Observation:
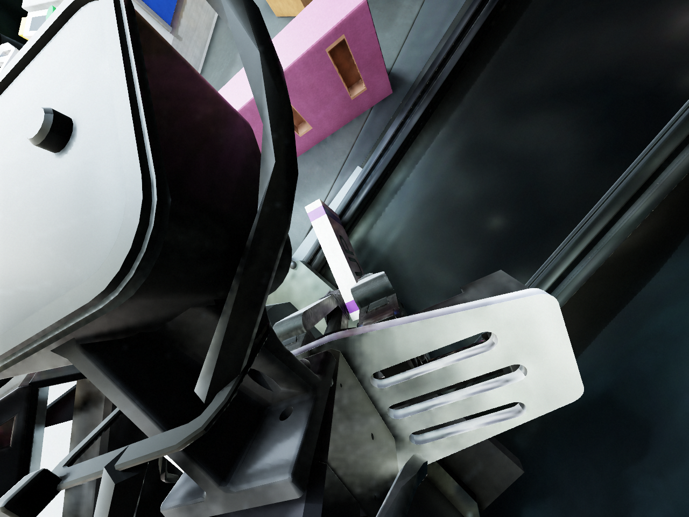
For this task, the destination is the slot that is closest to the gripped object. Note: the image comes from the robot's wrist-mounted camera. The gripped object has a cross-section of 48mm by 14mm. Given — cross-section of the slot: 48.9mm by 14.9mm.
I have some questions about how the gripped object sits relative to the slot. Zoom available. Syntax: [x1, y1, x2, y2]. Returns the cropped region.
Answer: [130, 20, 430, 320]
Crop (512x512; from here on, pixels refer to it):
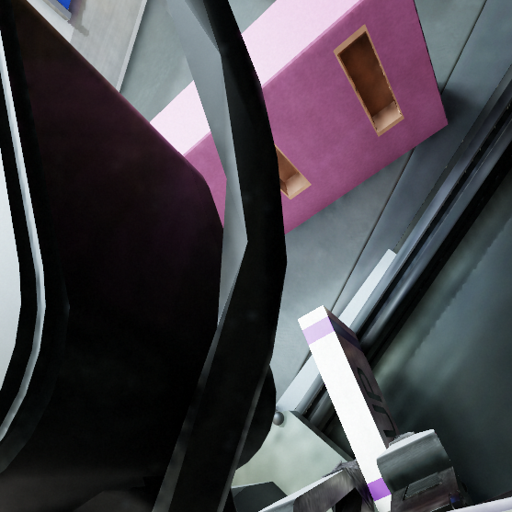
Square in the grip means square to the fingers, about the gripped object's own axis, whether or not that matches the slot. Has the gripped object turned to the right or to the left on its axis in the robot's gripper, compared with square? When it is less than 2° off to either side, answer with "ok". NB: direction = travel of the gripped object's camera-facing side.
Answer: ok
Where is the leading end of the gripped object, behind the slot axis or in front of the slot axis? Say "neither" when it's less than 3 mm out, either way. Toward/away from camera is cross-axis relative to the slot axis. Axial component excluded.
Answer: Behind
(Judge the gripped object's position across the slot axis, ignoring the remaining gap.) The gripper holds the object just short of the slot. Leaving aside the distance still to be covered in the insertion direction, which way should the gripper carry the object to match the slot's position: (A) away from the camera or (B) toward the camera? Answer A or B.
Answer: B
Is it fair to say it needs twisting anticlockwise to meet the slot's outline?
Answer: Yes
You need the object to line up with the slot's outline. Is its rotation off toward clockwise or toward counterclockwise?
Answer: It's off toward clockwise.
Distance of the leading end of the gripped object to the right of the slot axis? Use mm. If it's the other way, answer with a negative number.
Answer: 0
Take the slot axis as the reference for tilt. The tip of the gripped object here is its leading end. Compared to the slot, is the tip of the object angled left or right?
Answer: Left.
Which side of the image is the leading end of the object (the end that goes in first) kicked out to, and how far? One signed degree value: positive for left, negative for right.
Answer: 4.5°
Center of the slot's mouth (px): x=273, y=164
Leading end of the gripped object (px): x=329, y=326
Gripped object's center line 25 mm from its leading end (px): x=347, y=368
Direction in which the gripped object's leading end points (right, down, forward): [-0.39, -0.90, 0.18]
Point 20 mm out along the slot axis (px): x=283, y=193
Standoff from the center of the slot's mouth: 98 mm
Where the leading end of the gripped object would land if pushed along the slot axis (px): x=277, y=175
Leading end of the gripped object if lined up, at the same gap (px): x=326, y=320
